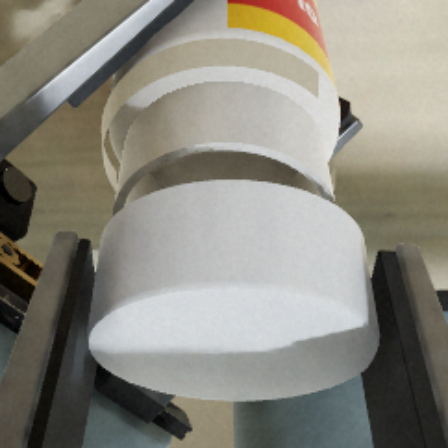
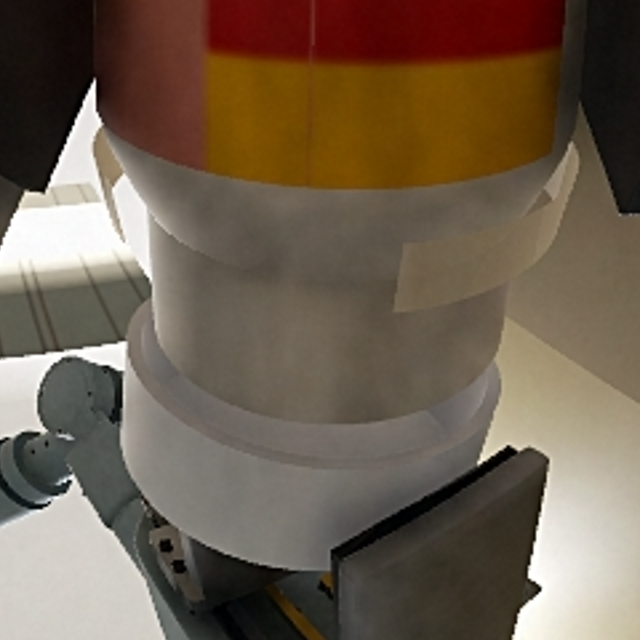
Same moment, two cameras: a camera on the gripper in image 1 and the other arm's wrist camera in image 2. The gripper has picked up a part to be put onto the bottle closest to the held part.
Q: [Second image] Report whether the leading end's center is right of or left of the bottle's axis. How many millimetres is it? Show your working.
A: Leading end at (316, 349), bottle at (329, 312)
Gap along the axis ≈ 7.0 mm
Pushed straight on, it lands at (317, 309)
Its miss has a component of 11.5 px left
Scale that way ≈ 7.43 px/mm
Offset = 11.5 / 7.43 = 1.5 mm
Answer: left, 1.5 mm
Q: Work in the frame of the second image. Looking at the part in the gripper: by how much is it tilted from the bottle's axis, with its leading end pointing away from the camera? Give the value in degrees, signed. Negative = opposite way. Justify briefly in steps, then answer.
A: Leading end at (316, 349)
10 mm back along its center line: (306, 403)
If it were straight, that would be at (314, 400)
The difference has a component of 3.4 px closer to the camera
At about 4.17 px/mm, that's 3.4 / 4.17 = 0.8 mm
Its tail end leans asin(0.8 / 10) = 5° that way, so its leading end points farther from the camera
Answer: 5
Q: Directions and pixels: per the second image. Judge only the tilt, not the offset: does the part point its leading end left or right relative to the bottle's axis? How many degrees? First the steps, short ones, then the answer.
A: Leading end at (316, 349)
10 mm back along its center line: (306, 403)
If it were straight, that would be at (314, 400)
The difference has a component of 8.3 px left
At about 6.9 px/mm, that's 8.3 / 6.9 = 1.2 mm
Its tail end leans asin(1.2 / 10) = 7° that way, so its leading end points right
Answer: right, 7°
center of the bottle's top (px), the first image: (224, 225)
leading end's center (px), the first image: (231, 255)
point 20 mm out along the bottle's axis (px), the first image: (224, 310)
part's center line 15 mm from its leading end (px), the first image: (231, 329)
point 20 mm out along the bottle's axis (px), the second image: (324, 417)
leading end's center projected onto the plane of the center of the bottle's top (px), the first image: (231, 227)
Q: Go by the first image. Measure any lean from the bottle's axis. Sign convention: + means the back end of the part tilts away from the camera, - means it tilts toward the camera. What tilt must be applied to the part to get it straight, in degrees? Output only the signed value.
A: -8
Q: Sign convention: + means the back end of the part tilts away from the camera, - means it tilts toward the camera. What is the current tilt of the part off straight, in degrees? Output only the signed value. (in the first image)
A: +8
